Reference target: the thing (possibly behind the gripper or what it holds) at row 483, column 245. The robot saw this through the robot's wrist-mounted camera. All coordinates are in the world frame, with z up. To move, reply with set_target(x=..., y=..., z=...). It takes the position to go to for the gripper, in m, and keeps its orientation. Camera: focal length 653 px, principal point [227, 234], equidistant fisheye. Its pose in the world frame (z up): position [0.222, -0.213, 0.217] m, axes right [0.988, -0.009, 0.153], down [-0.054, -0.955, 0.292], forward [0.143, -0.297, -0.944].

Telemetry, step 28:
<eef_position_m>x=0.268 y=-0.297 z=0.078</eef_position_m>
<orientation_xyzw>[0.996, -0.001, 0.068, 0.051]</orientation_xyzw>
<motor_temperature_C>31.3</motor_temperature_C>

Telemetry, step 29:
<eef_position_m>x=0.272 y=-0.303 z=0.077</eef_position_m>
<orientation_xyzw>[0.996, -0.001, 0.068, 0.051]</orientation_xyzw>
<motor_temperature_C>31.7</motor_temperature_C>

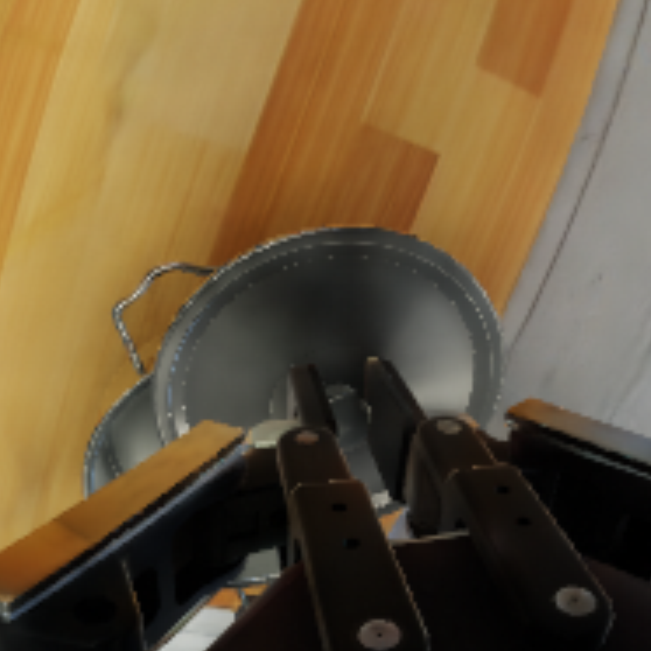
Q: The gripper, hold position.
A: set_target(x=0.272, y=-0.303, z=0.077)

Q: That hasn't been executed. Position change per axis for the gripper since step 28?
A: x=0.004 y=-0.006 z=-0.001

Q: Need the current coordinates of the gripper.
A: x=0.272 y=-0.303 z=0.077
